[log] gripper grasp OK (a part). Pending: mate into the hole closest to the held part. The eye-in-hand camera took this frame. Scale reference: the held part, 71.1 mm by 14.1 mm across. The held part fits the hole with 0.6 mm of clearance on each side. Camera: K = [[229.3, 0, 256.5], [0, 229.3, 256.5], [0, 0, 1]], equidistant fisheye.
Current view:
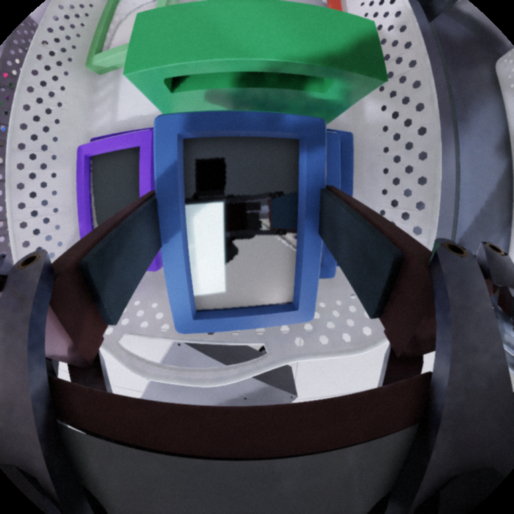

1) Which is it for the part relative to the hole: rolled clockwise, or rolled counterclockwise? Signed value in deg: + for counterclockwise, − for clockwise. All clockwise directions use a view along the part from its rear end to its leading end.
-6
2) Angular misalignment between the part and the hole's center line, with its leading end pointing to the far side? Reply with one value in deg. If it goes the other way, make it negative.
-4
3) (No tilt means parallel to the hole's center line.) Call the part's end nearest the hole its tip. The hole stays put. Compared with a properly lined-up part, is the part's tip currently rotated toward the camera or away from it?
The tip is rotated 4° toward the camera.
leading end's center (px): (242, 113)
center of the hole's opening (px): (249, 80)
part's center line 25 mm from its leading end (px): (242, 170)
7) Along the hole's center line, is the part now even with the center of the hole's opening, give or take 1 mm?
no
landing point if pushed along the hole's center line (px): (242, 80)
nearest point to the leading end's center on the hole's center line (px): (249, 112)
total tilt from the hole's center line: 4°
